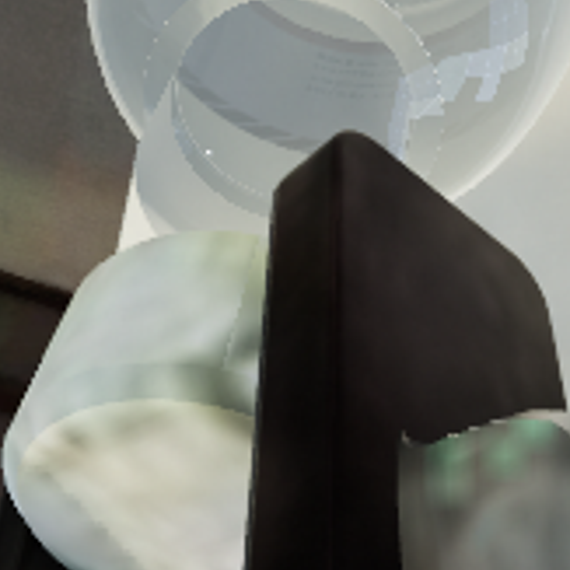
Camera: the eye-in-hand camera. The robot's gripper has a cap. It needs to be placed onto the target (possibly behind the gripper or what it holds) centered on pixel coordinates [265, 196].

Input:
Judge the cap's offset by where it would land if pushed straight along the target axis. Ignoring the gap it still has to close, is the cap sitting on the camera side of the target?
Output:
No
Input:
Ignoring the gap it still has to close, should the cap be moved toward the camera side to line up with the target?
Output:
Yes
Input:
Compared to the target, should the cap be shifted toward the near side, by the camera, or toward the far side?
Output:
Toward the near side, 2.5 mm.
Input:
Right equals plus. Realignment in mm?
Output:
-2.1 mm
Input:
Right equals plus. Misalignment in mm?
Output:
2.1 mm
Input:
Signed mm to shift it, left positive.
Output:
2.1 mm
